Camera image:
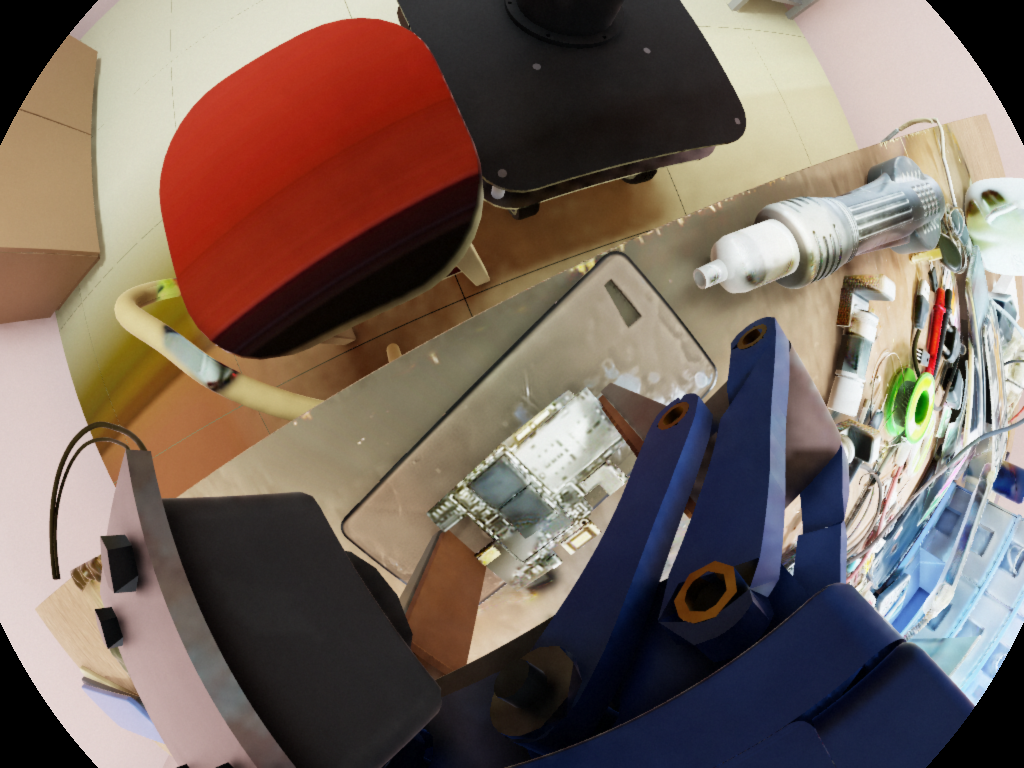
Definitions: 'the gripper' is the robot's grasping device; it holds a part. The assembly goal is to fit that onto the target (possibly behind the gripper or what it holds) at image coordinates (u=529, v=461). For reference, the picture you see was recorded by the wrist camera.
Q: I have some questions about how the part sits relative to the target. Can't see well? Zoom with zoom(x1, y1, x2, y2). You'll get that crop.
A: zoom(200, 168, 800, 768)
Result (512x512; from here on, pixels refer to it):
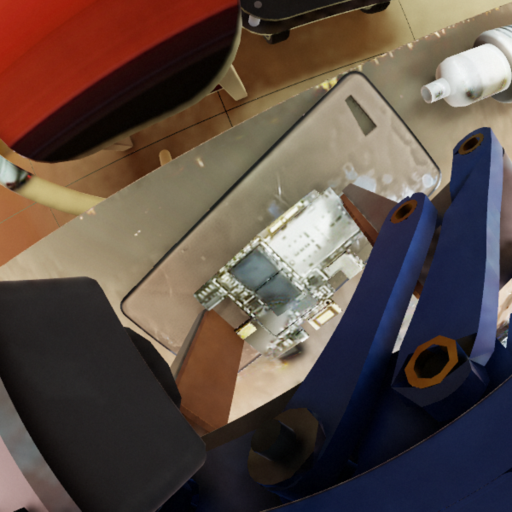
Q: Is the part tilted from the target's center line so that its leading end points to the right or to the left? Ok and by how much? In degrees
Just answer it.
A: Right, 6°
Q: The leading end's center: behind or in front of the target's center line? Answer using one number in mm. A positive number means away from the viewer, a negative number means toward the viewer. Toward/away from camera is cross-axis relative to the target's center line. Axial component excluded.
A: 4
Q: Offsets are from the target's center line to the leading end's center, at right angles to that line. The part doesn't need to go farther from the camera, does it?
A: No, it doesn't.
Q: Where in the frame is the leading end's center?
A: [293, 282]
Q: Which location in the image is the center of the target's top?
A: [281, 250]
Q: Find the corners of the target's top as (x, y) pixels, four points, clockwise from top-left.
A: [356, 62], [447, 178], [221, 386], [112, 309]
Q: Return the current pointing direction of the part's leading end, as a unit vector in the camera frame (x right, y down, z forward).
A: [0.01, -0.22, 0.98]
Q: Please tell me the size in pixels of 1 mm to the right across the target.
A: 2.2
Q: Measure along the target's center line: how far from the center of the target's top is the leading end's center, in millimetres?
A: 24 mm
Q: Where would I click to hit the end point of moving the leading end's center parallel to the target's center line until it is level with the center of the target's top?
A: [284, 257]
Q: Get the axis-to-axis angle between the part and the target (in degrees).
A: 6°
